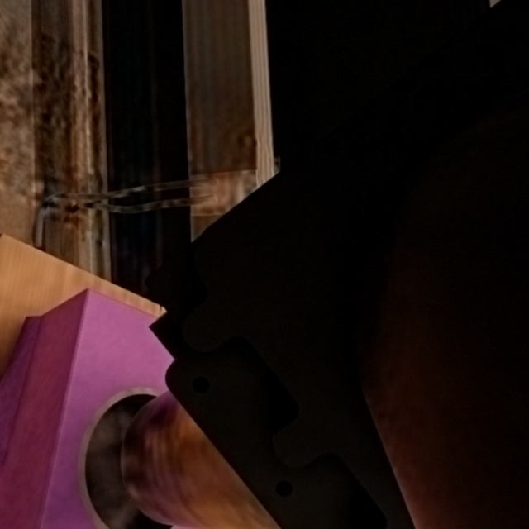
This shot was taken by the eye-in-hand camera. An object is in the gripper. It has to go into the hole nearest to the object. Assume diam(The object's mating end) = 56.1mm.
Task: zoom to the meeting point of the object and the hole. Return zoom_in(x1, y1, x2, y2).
zoom_in(10, 289, 250, 529)
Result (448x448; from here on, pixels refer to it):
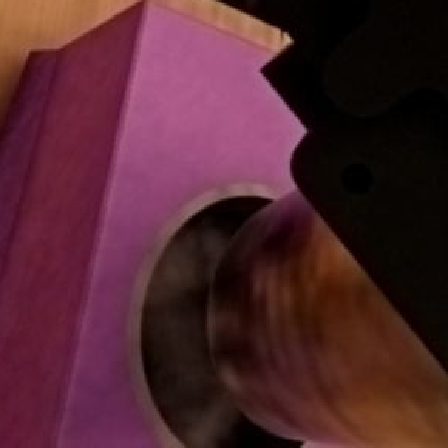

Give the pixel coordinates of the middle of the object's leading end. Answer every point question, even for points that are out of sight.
[299, 313]

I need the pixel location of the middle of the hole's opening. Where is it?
[255, 323]

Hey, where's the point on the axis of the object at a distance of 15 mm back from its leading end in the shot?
[341, 304]

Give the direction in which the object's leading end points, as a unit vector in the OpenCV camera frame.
[-0.72, 0.37, 0.58]

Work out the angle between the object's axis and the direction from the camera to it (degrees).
37°

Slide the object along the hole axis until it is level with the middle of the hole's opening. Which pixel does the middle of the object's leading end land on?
[282, 317]

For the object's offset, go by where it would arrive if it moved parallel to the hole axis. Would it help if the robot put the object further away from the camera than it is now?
No

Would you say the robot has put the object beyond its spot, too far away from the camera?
Yes

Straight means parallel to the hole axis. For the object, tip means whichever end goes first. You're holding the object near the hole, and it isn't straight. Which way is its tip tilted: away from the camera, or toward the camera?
away
